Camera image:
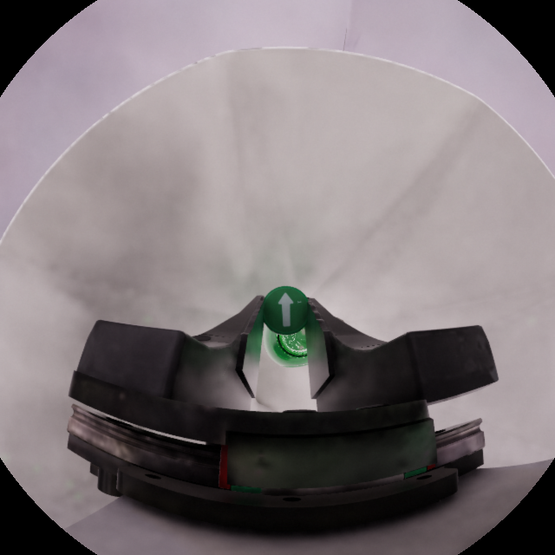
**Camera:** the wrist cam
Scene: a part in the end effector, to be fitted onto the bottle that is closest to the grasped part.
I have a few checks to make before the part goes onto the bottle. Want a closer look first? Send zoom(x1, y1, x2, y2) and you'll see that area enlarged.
zoom(200, 250, 350, 400)
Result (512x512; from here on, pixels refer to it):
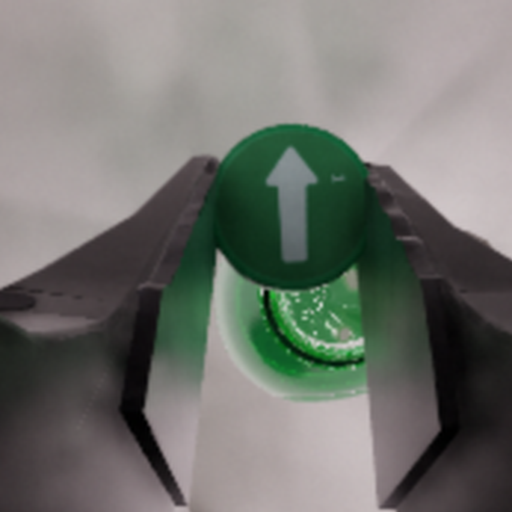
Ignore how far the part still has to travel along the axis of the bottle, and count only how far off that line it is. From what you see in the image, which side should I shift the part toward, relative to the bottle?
The right
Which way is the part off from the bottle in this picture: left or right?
left
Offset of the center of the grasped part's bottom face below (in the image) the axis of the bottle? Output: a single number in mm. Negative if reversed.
-14.5
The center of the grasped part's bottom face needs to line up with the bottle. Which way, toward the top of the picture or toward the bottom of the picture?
Down
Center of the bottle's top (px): (343, 290)
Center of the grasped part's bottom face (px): (290, 213)
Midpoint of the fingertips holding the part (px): (292, 151)
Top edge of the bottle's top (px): (342, 224)
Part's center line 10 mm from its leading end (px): (292, 207)
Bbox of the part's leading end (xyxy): [211, 135, 370, 293]
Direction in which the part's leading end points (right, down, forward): [0.01, 0.26, 0.97]
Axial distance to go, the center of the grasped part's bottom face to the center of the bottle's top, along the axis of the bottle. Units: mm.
Can't tell exactly from nearly end-on: roughly 0 to 11 mm. A side view would settle it.
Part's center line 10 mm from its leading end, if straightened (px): (291, 206)
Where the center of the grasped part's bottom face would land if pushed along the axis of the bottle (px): (290, 214)
